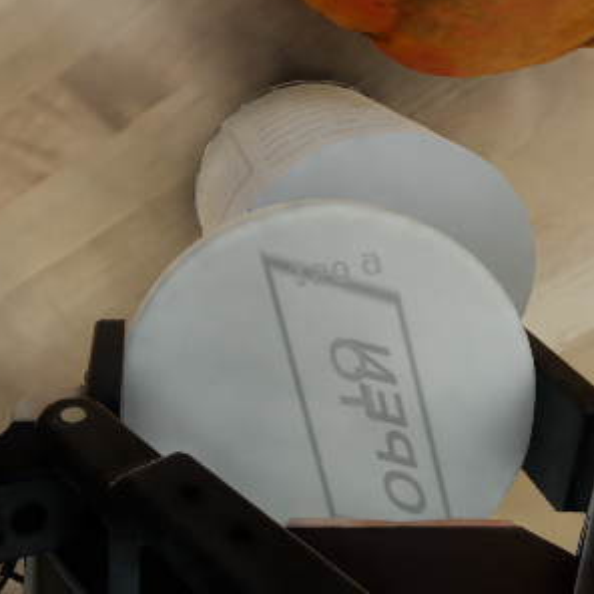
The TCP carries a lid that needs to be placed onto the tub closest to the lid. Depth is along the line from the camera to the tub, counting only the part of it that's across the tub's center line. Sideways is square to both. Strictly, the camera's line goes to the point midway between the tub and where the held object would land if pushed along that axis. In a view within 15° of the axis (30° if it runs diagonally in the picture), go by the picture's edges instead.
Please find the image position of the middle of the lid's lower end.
[314, 395]
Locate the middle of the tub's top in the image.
[376, 286]
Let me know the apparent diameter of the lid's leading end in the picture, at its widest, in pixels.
400 px
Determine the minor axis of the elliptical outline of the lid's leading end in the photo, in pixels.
371 px
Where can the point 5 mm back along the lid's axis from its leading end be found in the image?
[320, 404]
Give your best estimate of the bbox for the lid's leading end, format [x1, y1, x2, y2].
[118, 199, 517, 572]
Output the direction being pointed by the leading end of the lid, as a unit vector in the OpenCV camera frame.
[0.04, -0.18, 0.98]
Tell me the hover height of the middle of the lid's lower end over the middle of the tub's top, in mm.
32.8 mm
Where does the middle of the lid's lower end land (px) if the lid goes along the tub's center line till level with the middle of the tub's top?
[285, 323]
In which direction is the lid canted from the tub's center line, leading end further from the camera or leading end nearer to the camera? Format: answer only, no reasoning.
further
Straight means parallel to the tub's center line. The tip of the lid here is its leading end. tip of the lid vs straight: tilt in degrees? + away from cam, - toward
+10°
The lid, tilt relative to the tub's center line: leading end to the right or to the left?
left
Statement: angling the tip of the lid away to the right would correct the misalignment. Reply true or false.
true
